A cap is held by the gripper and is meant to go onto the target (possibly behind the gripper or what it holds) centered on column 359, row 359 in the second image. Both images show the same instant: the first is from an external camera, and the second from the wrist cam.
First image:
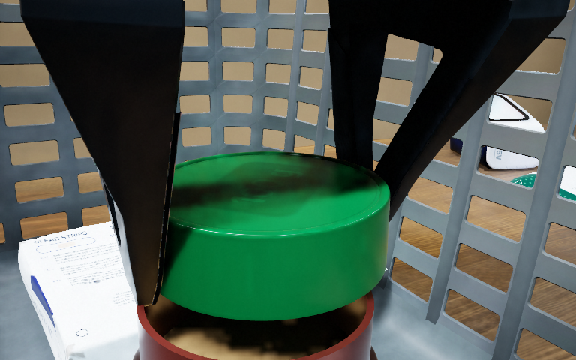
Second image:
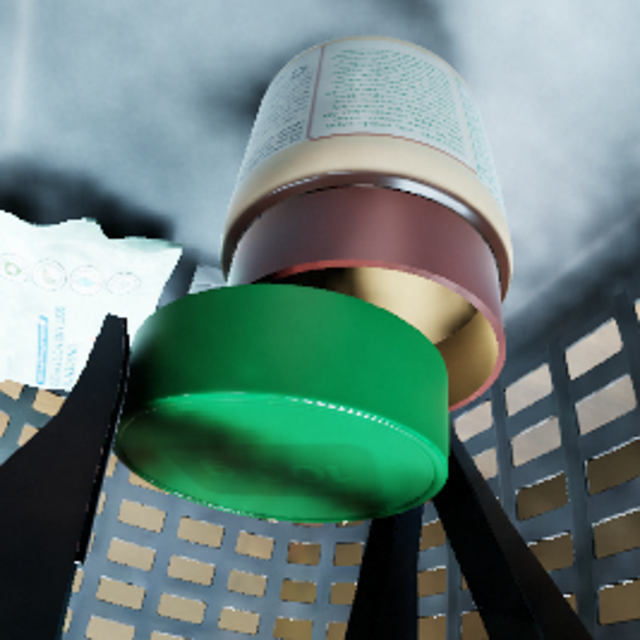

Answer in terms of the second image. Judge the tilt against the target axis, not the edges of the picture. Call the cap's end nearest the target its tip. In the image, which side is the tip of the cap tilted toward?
Left

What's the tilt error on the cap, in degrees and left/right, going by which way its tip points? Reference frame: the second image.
2° left

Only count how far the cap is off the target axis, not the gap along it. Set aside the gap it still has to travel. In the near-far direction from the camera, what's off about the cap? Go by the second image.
It's too far from the camera.

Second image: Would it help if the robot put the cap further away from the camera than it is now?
No

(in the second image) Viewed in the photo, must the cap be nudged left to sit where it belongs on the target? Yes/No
No

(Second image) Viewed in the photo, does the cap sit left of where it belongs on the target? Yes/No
Yes

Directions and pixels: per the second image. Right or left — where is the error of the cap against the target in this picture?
Left
